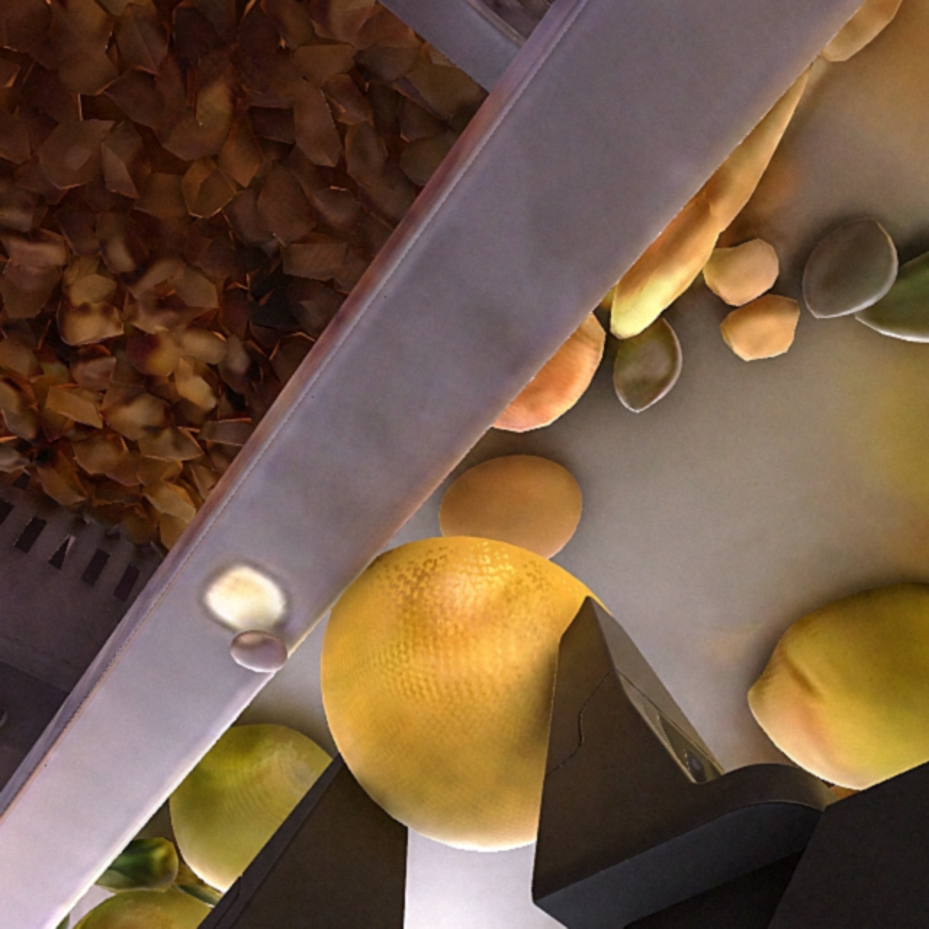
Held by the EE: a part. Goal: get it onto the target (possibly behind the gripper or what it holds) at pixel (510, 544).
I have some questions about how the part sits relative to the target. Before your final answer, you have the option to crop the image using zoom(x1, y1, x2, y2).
zoom(230, 409, 750, 929)
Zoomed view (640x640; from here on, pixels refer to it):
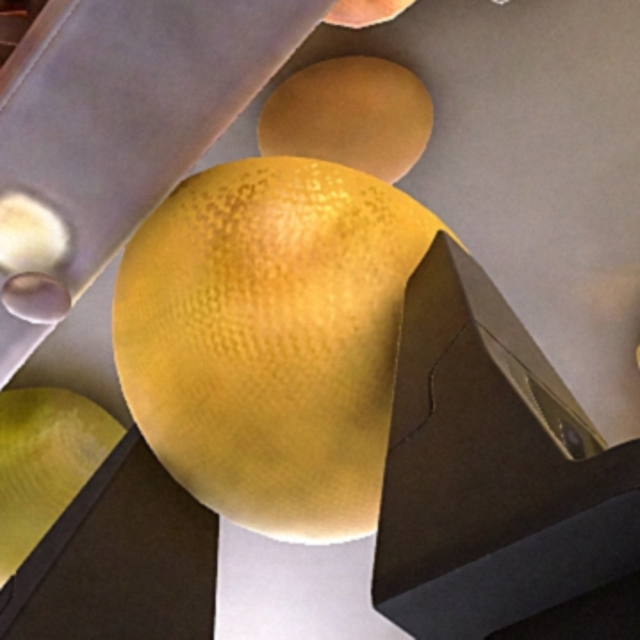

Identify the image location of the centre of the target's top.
(345, 166)

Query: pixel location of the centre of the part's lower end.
(299, 327)

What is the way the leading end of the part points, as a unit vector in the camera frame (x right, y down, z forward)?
[0.11, -0.46, 0.88]

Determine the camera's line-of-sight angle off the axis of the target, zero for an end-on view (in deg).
38

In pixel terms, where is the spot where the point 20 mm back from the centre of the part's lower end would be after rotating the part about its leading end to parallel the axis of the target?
(297, 435)

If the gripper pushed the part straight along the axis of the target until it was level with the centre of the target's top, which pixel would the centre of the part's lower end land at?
(303, 182)

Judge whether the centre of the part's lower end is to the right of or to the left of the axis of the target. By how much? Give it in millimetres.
7.5 mm left

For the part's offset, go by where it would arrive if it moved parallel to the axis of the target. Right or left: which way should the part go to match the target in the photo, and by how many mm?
Right, 7.5 mm

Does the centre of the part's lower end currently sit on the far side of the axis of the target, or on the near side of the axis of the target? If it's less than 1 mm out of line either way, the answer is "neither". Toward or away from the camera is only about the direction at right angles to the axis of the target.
Far side

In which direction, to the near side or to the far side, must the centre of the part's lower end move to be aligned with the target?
Near side

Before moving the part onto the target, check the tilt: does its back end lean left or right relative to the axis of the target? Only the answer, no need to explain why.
Left

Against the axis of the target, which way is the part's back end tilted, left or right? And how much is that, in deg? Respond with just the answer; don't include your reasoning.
5 degrees left

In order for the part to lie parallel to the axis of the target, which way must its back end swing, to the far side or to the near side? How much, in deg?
6 degrees to the far side

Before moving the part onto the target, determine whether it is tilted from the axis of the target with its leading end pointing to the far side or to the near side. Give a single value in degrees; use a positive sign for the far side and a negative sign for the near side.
6
